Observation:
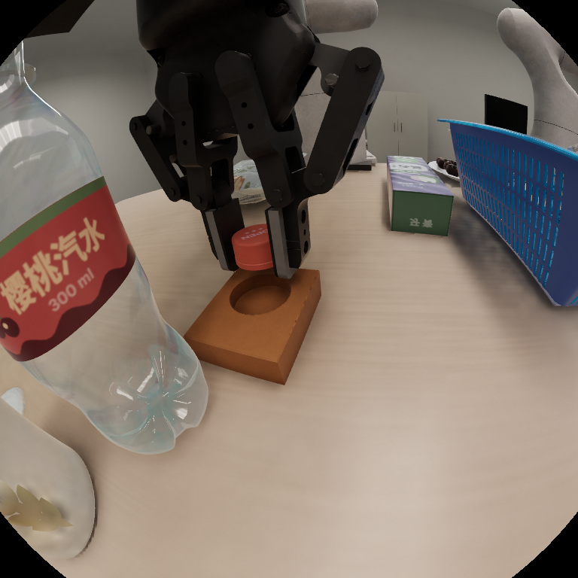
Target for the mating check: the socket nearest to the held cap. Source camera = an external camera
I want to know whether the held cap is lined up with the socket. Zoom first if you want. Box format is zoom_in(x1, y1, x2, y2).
zoom_in(170, 210, 320, 360)
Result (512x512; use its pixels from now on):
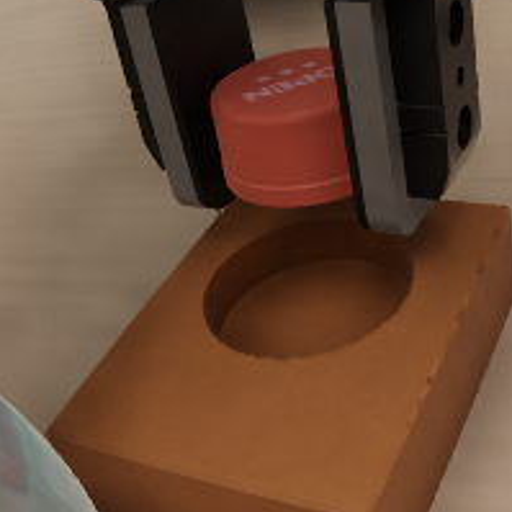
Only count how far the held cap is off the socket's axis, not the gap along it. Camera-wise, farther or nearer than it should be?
Farther
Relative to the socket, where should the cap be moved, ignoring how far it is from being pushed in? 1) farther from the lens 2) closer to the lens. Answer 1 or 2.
2
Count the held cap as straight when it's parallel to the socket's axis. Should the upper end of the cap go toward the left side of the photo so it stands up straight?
Yes
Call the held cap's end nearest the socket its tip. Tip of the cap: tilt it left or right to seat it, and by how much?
Right by 3°
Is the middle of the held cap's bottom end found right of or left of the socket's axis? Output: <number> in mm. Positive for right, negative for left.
5.8
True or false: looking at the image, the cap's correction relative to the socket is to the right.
False
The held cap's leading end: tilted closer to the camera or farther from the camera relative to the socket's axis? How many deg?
3° closer
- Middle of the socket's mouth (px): (306, 282)
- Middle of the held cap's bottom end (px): (312, 161)
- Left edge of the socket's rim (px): (202, 309)
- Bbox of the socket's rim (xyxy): [202, 219, 413, 359]
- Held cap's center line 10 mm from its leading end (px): (302, 106)
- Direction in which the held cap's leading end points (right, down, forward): [0.11, 0.81, 0.57]
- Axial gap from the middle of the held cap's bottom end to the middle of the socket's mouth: 14.5 mm
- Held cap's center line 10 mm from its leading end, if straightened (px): (300, 107)
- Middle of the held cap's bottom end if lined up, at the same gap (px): (286, 209)
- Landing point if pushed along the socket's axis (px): (329, 232)
